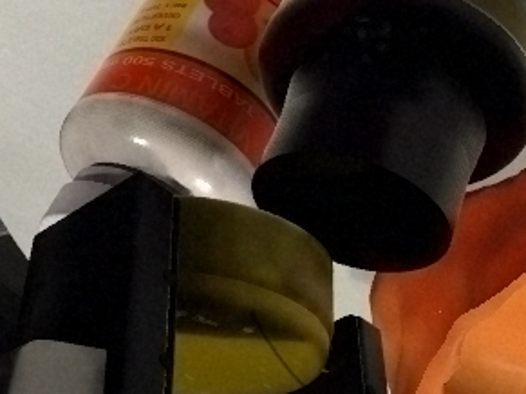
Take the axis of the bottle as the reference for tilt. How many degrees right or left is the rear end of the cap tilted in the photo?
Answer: 16° right.
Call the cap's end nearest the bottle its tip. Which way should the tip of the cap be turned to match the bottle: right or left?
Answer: Right
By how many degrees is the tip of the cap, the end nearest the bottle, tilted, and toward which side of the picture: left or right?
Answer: 16° to the left
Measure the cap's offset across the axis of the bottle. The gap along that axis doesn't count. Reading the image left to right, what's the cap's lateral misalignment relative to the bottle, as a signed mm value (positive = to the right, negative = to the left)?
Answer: -18 mm
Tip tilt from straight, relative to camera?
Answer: 3° away from the camera.
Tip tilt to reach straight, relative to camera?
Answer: 3° toward the camera.
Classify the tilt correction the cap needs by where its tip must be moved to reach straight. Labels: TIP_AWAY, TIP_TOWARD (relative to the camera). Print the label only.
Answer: TIP_TOWARD
